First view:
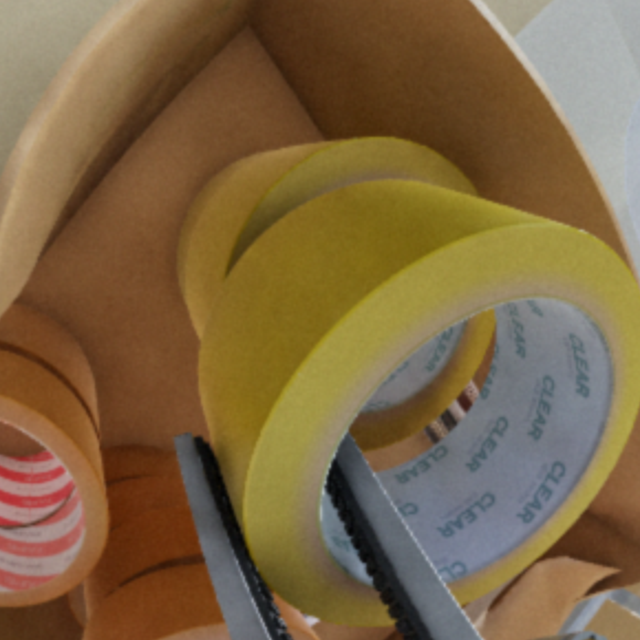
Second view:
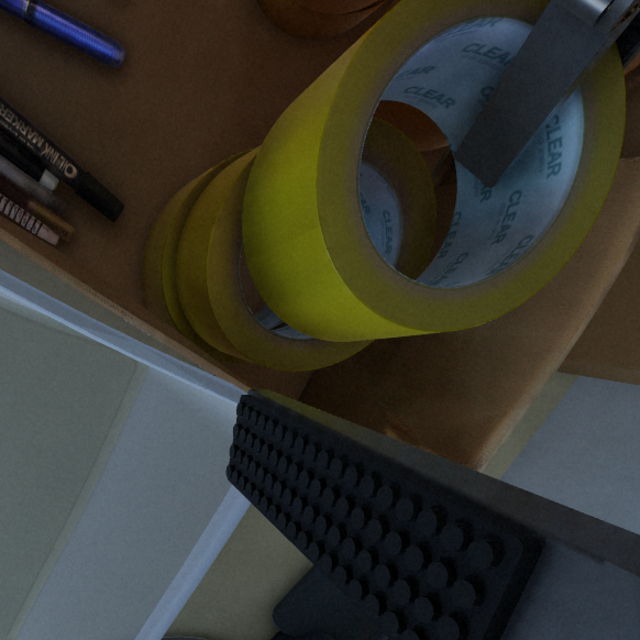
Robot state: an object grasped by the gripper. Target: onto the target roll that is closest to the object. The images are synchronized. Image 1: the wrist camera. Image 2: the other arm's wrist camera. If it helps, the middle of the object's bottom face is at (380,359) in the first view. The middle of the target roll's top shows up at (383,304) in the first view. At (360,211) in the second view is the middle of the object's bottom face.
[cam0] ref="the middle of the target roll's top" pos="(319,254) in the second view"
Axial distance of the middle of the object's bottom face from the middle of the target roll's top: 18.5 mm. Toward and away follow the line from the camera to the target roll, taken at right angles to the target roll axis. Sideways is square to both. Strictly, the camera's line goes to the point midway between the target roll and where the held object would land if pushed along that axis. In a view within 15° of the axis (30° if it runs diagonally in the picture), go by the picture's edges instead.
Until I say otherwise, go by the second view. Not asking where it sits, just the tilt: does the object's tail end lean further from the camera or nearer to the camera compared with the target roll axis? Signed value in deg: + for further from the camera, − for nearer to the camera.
4
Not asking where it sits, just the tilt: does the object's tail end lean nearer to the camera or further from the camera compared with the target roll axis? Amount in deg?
4° further
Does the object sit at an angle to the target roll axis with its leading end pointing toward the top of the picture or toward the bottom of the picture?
down
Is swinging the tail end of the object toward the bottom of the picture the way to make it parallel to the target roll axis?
yes
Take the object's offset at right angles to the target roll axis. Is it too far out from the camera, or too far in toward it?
Too far out from the camera, 8.7 mm.
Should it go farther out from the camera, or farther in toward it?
Farther in toward the camera, 8.7 mm.
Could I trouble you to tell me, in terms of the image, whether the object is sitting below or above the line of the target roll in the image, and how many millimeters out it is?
Above, 15.8 mm
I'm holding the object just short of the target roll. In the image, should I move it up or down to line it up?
down
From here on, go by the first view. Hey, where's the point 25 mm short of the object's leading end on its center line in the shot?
(417,396)
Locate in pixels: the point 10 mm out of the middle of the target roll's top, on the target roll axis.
(398,310)
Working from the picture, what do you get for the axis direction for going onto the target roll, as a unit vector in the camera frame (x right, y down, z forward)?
[-0.52, -0.12, 0.85]
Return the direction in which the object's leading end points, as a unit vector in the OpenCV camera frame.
[-0.42, -0.24, 0.87]
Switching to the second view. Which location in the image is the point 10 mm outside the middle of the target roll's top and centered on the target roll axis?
(329,253)
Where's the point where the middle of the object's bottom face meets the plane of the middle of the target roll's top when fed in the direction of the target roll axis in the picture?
(339,216)
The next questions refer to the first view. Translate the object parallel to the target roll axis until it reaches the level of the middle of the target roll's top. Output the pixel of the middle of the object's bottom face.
(352,344)
